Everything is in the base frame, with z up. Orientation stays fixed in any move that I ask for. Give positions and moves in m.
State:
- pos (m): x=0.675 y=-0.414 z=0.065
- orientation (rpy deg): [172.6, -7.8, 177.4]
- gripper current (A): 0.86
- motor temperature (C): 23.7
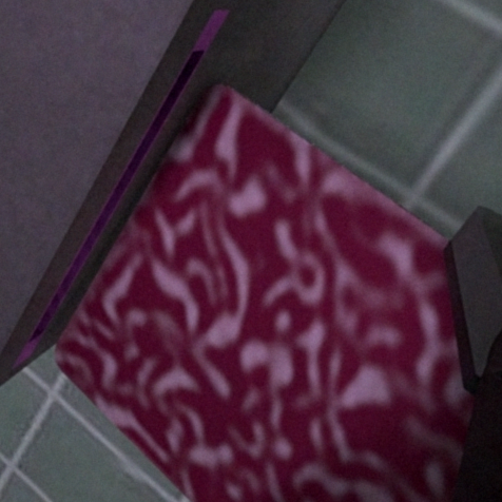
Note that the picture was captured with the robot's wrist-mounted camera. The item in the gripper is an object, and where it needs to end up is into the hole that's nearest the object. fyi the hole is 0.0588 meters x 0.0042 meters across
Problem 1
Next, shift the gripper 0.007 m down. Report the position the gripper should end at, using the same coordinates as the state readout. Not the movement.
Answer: x=0.675 y=-0.414 z=0.058
